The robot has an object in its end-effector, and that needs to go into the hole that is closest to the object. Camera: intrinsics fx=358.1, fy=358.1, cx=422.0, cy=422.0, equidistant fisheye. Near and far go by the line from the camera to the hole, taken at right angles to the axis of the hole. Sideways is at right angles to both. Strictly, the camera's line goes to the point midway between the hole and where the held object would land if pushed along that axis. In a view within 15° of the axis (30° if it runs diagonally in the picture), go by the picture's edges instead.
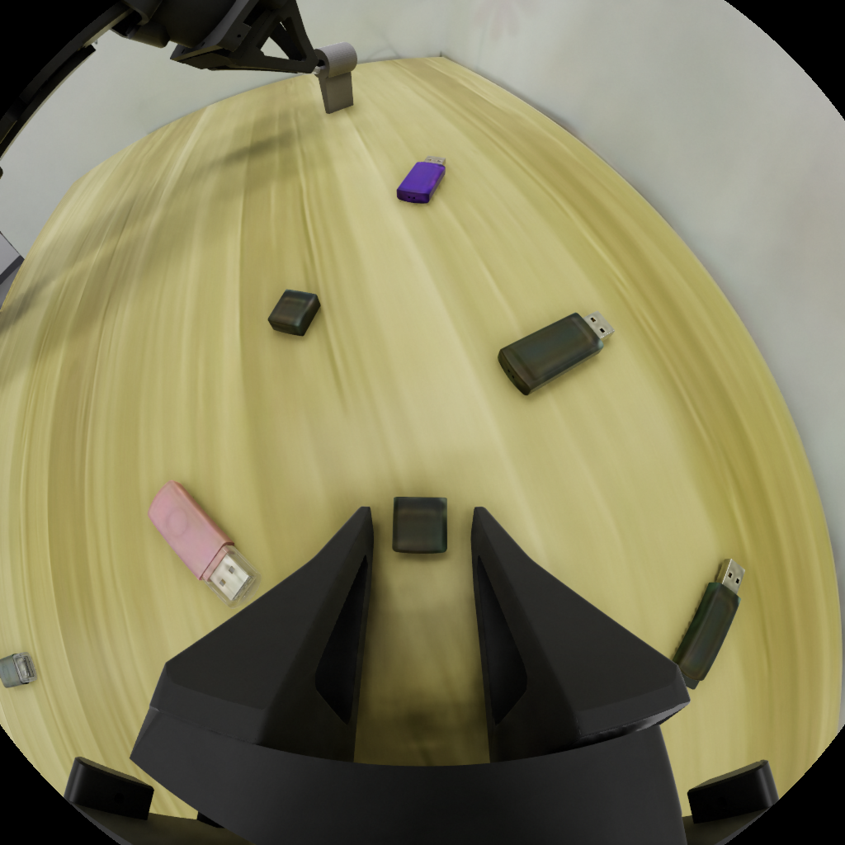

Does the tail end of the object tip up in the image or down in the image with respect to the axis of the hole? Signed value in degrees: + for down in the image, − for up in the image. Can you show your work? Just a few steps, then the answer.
Leading end at (315, 68)
10 mm back along its center line: (305, 69)
If it were straight, that would be at (305, 72)
The difference has a component of 2.4 px up in the image
At about 1.01 px/mm, that's 2.4 / 1.01 = 2.4 mm
Its tail end leans asin(2.4 / 10) = 14° that way, so its leading end points down in the image
Answer: -14
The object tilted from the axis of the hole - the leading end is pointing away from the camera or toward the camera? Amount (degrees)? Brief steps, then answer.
Leading end at (315, 68)
10 mm back along its center line: (305, 69)
If it were straight, that would be at (305, 72)
The difference has a component of 0.8 px toward the camera
At about 0.59 px/mm, that's 0.8 / 0.59 = 1.4 mm
Its tail end leans asin(1.4 / 10) = 8° that way, so its leading end points away from the camera
Answer: 8° away
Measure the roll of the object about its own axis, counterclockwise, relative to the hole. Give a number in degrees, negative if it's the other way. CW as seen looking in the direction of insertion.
-14
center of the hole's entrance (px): (319, 64)
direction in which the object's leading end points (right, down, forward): [0.61, -0.61, 0.51]
